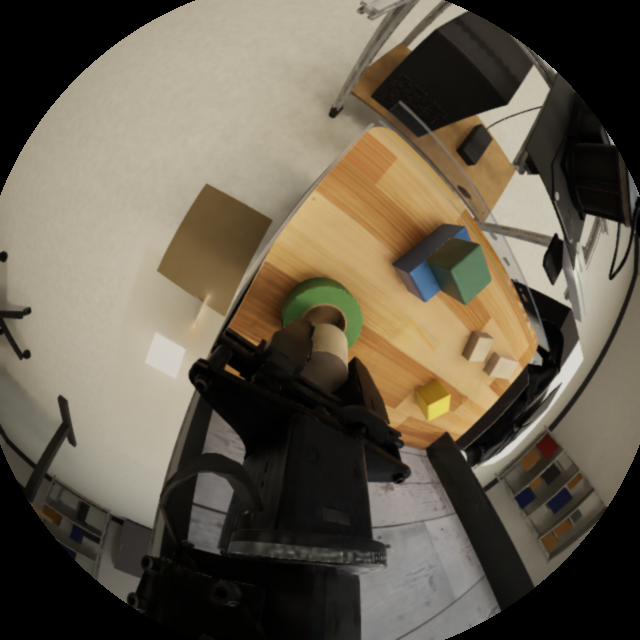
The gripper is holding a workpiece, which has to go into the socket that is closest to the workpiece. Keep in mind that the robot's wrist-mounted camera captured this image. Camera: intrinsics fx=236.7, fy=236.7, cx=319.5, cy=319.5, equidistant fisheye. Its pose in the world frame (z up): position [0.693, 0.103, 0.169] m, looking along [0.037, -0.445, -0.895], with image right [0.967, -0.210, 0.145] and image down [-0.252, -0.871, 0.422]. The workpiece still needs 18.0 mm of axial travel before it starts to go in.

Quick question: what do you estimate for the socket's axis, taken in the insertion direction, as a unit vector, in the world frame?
[0.00, 0.00, -1.00]
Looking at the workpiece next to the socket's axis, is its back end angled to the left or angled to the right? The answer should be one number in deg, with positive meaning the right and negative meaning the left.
-13
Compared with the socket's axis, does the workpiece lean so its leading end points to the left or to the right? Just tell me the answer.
right
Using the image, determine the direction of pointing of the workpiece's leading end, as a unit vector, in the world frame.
[0.23, -0.04, -0.97]
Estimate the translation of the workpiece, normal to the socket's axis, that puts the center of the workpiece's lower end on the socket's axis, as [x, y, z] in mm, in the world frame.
[2.9, 2.9, 0.0]
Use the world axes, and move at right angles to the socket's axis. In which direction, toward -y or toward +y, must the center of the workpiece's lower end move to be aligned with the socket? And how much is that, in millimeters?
2.9 mm +y
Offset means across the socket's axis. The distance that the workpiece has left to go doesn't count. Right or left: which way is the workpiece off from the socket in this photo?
It's off to the left.
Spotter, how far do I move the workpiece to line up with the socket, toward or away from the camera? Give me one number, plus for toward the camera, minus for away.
+2.7 mm
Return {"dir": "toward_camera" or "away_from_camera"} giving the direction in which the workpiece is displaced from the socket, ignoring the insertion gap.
{"dir": "away_from_camera"}
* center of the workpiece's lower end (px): x=324, y=343
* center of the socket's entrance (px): x=323, y=326
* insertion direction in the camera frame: [-0.14, -0.42, 0.89]
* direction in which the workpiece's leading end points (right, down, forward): [0.08, -0.44, 0.90]
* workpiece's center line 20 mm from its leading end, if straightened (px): x=330, y=361
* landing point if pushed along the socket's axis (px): x=320, y=330
